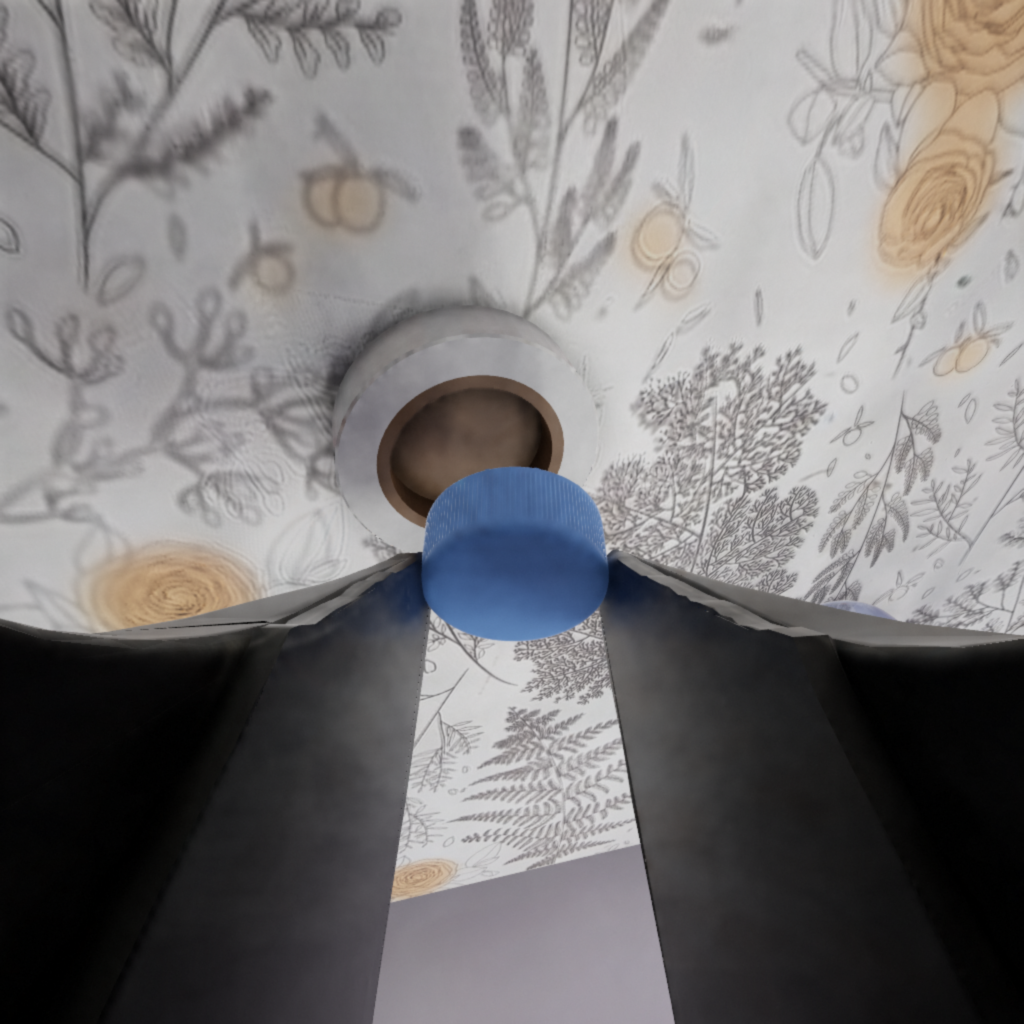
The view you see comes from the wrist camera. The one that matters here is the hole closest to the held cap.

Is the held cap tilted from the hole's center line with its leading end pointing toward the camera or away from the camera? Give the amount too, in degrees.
toward, 1 degree
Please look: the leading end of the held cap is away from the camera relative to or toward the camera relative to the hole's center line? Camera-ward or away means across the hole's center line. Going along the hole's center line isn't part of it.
toward
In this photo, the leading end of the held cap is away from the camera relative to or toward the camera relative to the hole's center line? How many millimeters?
toward, 1.1 mm
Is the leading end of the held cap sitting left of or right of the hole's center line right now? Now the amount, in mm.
right, 2.8 mm
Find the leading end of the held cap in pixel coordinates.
(514, 531)
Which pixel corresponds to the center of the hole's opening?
(473, 461)
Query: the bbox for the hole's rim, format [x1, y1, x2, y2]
[390, 388, 552, 524]
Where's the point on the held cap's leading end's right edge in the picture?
(601, 516)
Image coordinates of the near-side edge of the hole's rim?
(447, 393)
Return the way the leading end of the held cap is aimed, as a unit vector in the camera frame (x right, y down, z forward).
[-0.01, -0.71, 0.71]
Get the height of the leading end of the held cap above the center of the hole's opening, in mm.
26.0 mm
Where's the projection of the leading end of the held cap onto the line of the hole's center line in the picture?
(501, 540)
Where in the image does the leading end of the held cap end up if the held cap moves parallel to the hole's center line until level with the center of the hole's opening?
(484, 453)
